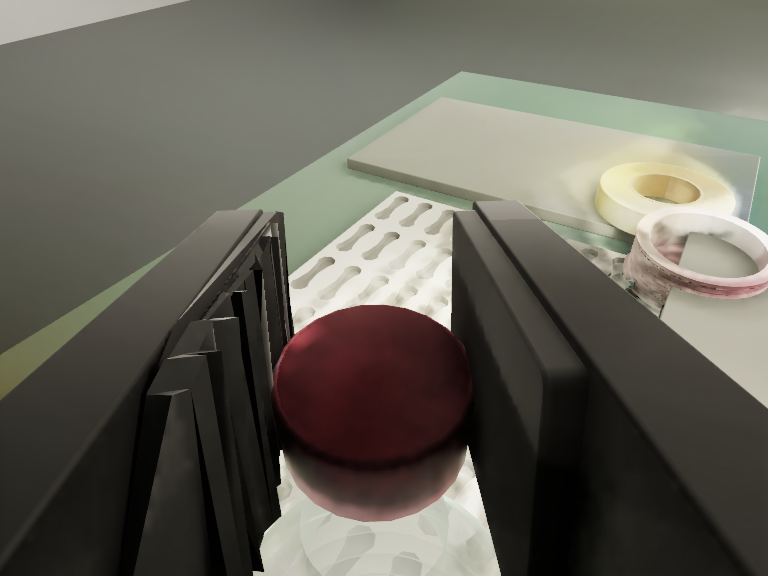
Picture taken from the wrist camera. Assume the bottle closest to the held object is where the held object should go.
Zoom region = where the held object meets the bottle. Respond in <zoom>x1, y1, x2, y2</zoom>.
<zoom>200, 256, 520, 576</zoom>
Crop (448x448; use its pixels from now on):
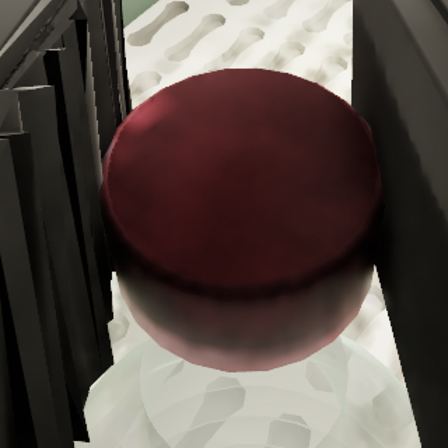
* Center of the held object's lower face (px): (245, 250)
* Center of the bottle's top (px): (243, 365)
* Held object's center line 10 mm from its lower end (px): (243, 190)
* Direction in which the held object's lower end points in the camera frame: [0.01, 0.73, 0.69]
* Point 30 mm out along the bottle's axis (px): (236, 167)
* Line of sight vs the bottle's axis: 31°
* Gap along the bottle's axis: 14 mm
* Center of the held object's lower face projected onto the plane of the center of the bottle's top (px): (248, 332)

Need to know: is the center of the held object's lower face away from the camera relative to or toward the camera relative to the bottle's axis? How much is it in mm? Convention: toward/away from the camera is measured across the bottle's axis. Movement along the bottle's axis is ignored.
Away, 4 mm

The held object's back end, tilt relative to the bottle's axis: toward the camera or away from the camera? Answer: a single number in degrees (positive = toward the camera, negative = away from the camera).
6

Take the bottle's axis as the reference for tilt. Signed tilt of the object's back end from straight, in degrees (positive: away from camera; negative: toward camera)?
-6°

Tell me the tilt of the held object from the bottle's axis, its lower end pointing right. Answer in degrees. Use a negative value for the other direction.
0

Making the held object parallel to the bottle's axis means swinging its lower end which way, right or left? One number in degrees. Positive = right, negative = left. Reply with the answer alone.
0
